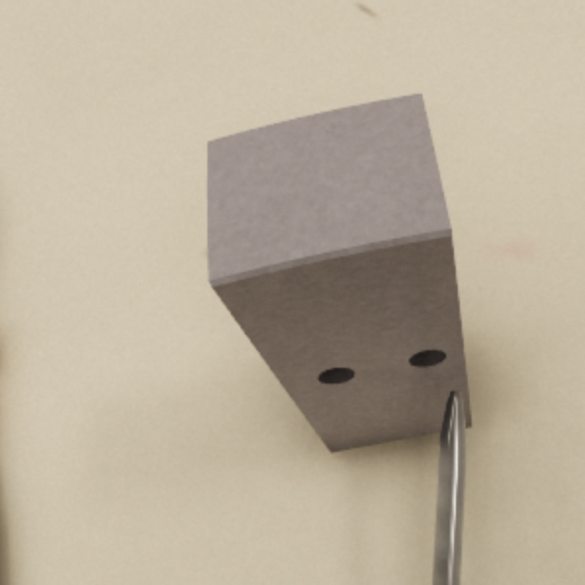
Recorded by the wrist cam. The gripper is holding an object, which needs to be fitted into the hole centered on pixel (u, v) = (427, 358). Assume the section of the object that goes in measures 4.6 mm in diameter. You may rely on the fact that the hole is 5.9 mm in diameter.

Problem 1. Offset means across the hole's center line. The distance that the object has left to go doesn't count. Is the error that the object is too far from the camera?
Yes
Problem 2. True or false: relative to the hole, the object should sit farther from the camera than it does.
False
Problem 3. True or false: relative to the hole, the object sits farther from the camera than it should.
True
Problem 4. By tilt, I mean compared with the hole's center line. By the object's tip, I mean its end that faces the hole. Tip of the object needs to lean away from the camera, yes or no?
Yes
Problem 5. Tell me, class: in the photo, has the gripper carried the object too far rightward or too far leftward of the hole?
It has carried it too far rightward.
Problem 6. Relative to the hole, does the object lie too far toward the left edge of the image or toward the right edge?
It lies too far toward the right edge.
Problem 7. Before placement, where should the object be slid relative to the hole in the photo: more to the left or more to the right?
It should be slid more to the left.
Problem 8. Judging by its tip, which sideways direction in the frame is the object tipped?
Right
